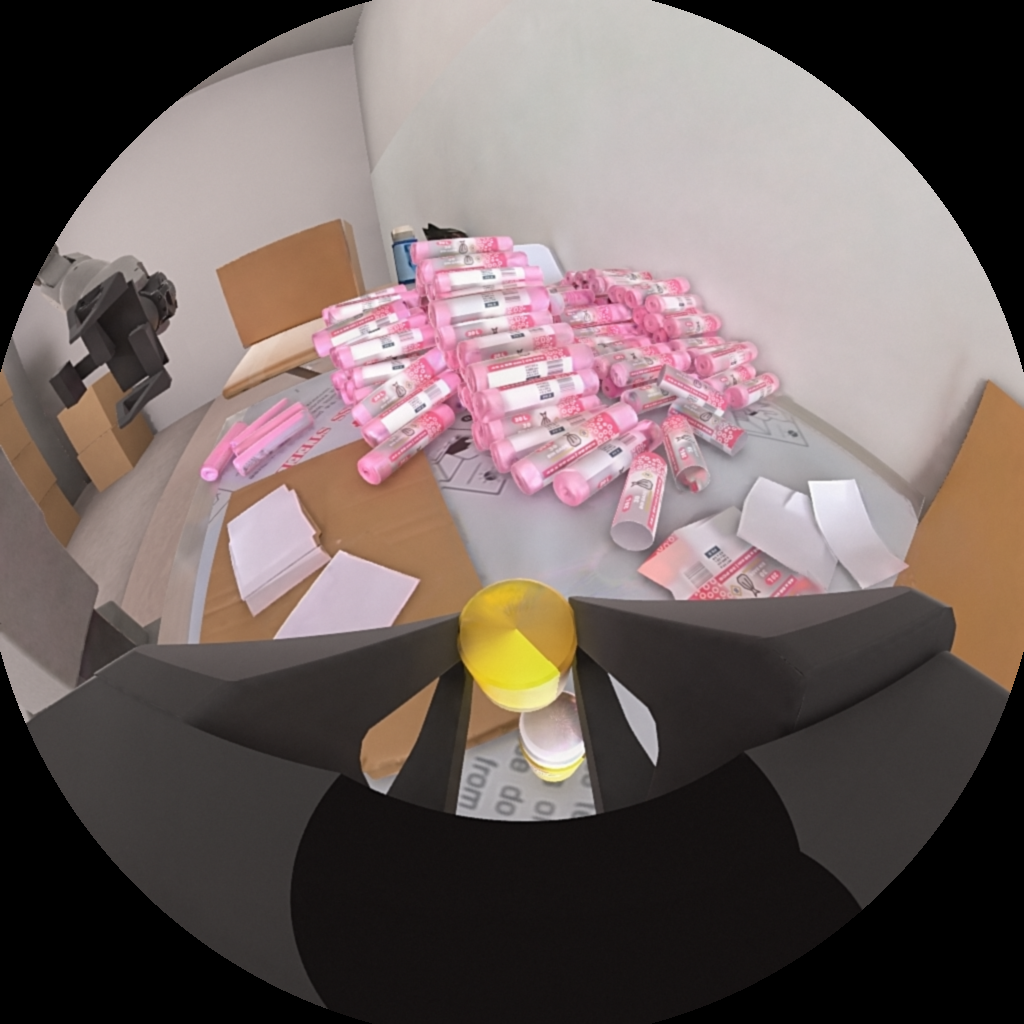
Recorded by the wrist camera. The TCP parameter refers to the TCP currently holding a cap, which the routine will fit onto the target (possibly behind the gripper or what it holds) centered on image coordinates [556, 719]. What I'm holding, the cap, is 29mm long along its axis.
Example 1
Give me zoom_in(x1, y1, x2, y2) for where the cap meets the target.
zoom_in(460, 620, 670, 830)
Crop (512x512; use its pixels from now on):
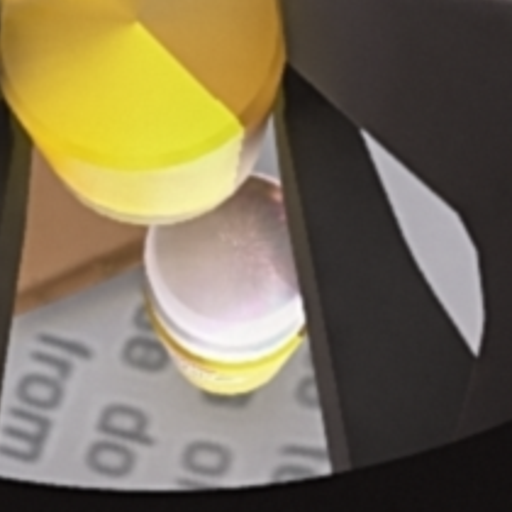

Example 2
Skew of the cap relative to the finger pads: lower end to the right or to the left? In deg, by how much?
0°

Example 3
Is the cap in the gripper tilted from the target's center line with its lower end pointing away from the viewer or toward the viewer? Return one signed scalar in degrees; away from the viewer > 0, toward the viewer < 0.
5

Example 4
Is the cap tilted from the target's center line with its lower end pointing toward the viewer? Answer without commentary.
No

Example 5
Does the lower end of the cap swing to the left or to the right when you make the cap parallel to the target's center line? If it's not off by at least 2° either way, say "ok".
ok

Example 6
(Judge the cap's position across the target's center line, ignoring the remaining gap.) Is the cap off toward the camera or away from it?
away
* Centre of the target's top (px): [234, 243]
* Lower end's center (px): [152, 115]
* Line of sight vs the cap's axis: 16°
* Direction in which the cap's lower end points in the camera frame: [0.07, 0.65, 0.76]

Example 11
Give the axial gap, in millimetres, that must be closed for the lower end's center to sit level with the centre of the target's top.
Can't tell exactly when looking along the axis: about 0 to 9 mm. A side view would settle it.
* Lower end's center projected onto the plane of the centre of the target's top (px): [155, 127]
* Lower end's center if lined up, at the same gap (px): [235, 235]
